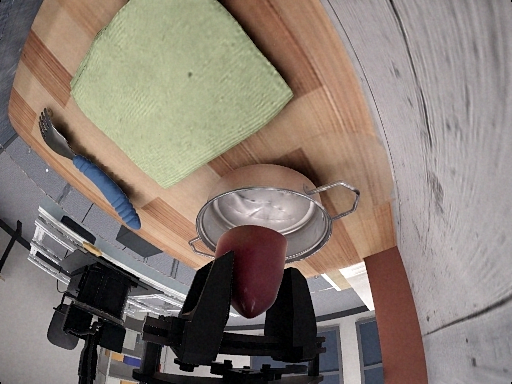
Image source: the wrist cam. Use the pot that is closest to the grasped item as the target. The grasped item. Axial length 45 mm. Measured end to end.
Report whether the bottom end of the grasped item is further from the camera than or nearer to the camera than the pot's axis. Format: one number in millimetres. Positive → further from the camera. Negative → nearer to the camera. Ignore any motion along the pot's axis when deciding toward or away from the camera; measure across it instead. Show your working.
Leading end at [251, 244], pot at [263, 236]
Gap along the axis ≈ 18.6 mm
Pushed straight in, it lands at [253, 219]
Its miss has a component of 17.2 px nearer to the camera
Scale that way ≈ 0.85 px/mm
Offset = 17.2 / 0.85 = 20.2 mm
=> -20.2
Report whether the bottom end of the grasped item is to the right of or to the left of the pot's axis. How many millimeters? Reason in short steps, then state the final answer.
Leading end at [251, 244], pot at [263, 236]
Gap along the axis ≈ 18.6 mm
Pushed straight in, it lands at [253, 219]
Its miss has a component of 10.5 px to the left
Scale that way ≈ 1.49 px/mm
Offset = 10.5 / 1.49 = 7.0 mm
=> 7.0 mm left
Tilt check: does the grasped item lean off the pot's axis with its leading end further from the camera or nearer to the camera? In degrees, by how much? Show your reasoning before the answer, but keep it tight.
If it were straight, the grasped item would be seen about 59° from end-on
It's seen about 59° from end-on
Its back end leans 59 - 59 = 0°
=> 0°
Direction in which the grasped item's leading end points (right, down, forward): [0.01, -0.71, 0.70]
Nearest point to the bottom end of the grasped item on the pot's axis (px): [262, 260]
